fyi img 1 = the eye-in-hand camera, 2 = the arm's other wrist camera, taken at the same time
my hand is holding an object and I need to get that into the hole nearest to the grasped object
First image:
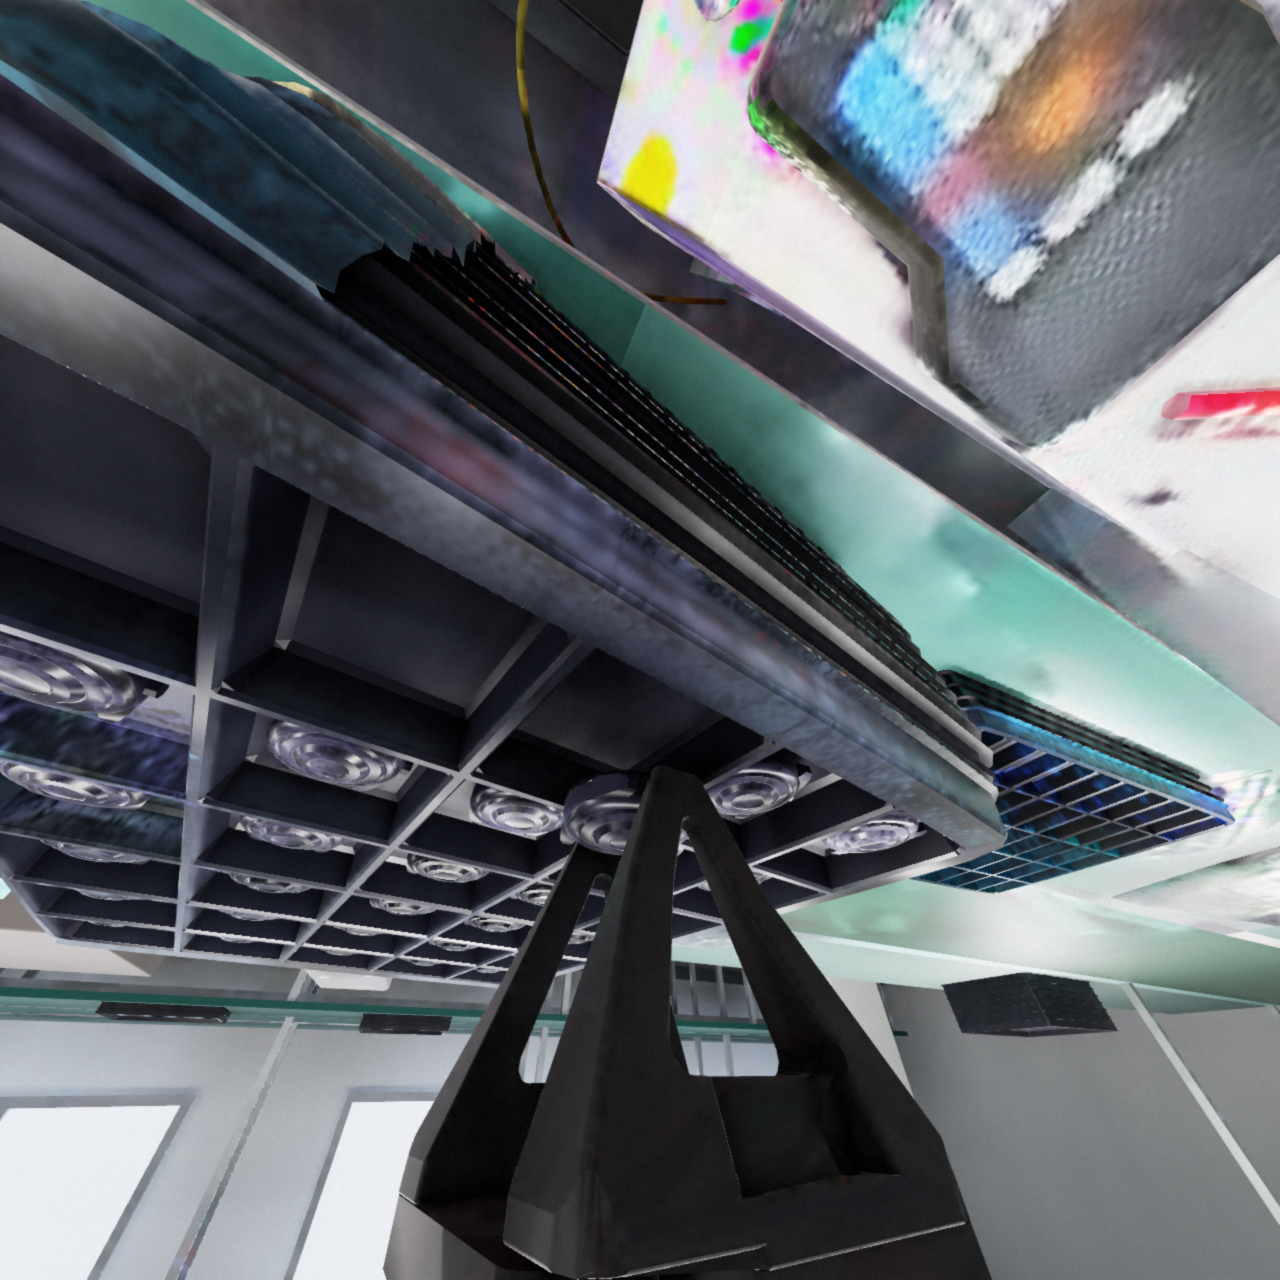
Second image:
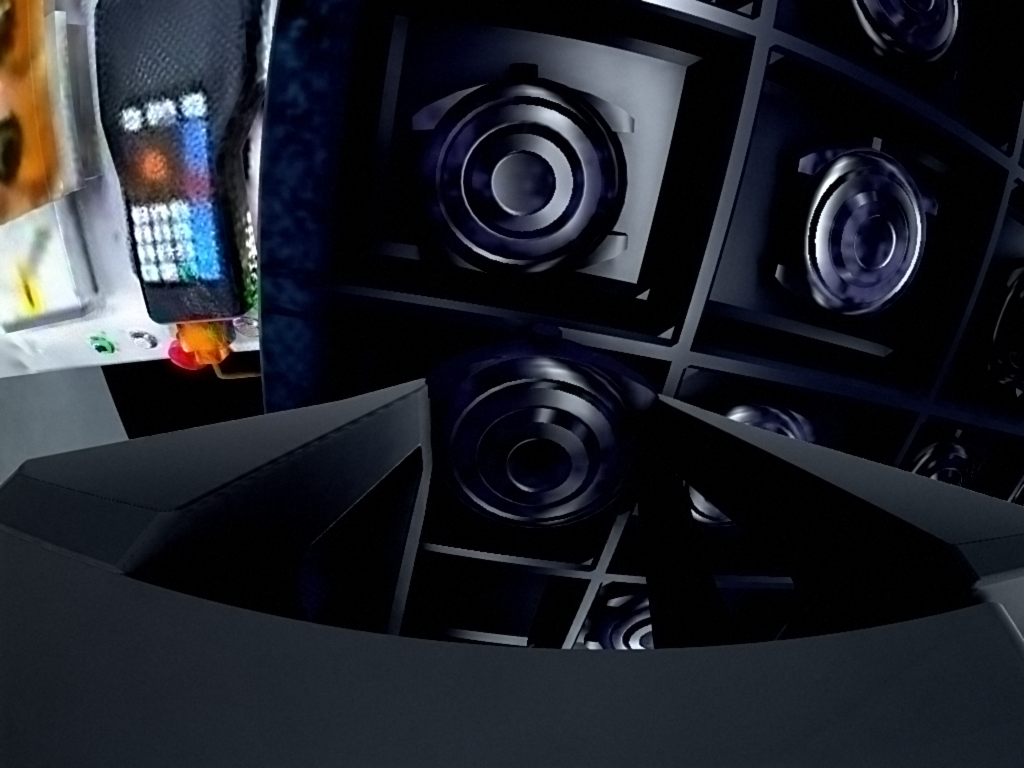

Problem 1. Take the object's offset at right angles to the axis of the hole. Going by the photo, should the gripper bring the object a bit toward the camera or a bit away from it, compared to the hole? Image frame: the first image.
A bit toward the camera, 16.5 mm.

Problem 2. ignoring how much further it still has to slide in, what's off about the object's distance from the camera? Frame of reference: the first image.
it's too far

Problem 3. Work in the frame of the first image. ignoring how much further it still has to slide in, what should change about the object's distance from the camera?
make it closer

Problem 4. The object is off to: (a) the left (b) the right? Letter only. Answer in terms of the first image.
b

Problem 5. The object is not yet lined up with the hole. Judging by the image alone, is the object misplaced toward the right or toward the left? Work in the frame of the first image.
Toward the right
